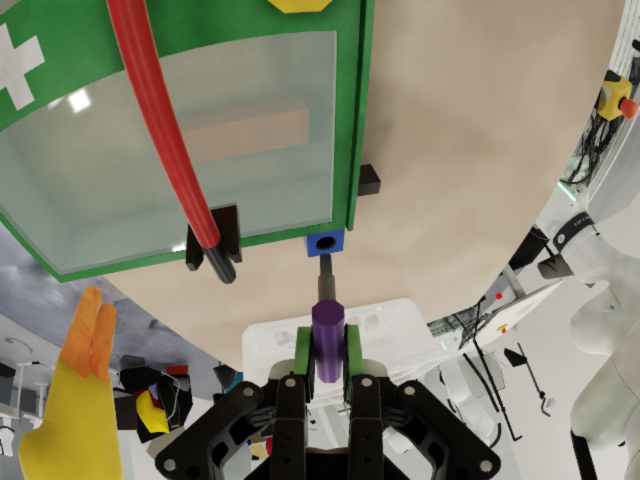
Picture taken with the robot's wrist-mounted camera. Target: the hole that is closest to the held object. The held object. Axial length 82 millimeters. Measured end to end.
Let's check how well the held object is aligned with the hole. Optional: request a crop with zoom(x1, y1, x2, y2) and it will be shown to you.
zoom(270, 210, 370, 310)
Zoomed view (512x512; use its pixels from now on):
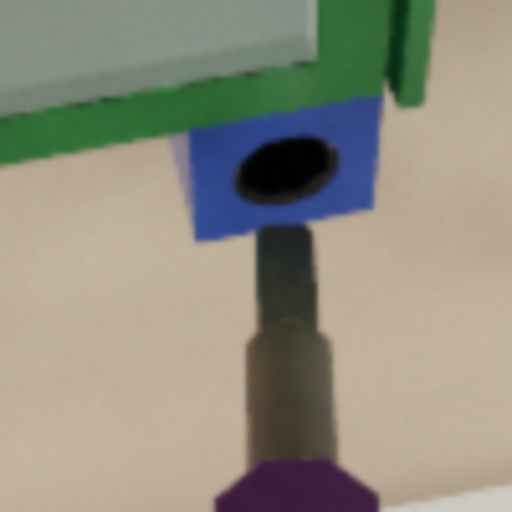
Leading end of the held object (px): (284, 239)
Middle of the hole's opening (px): (286, 172)
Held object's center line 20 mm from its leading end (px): (288, 342)
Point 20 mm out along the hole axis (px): (321, 284)
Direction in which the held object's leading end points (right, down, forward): [-0.01, -0.64, 0.77]
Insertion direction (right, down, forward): [-0.23, -0.76, 0.60]
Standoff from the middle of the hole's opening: 11 mm
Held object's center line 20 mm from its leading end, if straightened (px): (320, 358)
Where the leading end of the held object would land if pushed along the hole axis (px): (265, 176)

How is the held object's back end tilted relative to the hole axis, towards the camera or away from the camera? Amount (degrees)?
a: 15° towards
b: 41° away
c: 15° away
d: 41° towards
a

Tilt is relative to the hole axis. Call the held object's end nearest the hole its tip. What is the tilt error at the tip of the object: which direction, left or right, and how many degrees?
Right, 10°

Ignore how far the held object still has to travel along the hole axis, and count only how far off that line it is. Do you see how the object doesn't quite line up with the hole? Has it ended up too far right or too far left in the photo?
It's ended up too far left.

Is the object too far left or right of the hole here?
left
